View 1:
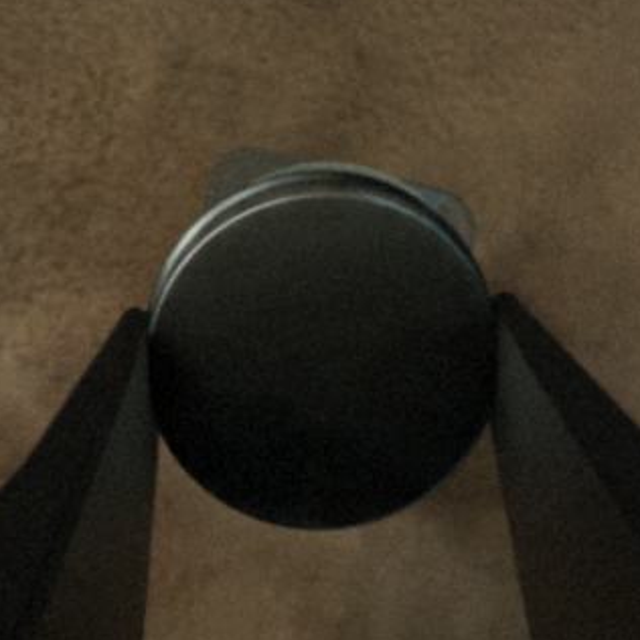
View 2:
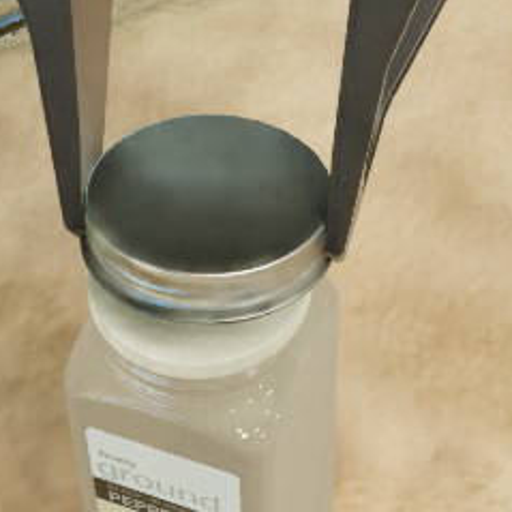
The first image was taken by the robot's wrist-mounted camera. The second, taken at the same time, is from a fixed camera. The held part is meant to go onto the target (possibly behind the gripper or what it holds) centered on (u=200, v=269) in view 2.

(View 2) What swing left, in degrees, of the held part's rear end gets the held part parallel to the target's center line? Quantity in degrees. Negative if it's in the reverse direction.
+2
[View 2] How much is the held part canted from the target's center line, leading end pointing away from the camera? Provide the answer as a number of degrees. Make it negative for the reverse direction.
-11
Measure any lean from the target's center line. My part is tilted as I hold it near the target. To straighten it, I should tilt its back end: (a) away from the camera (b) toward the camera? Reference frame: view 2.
b
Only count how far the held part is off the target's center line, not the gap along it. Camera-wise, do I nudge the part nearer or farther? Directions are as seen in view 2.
nearer
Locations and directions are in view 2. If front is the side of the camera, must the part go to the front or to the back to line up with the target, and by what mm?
To the front, 3.6 mm.
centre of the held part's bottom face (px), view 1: [321, 342]
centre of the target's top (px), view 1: [328, 308]
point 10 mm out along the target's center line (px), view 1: [332, 313]
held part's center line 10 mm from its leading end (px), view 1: [325, 366]
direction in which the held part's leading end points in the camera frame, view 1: [-0.08, -0.21, 0.97]
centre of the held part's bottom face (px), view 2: [209, 235]
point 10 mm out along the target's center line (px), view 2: [198, 235]
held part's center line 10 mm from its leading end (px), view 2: [209, 191]
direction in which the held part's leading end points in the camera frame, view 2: [-0.08, 0.79, 0.61]
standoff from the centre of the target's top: 0.47 cm
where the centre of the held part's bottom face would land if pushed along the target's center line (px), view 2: [210, 252]
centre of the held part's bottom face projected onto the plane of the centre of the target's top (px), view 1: [320, 339]
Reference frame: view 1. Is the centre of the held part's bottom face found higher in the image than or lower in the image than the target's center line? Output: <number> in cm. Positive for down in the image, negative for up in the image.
+0.39
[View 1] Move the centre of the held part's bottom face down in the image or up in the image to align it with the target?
up
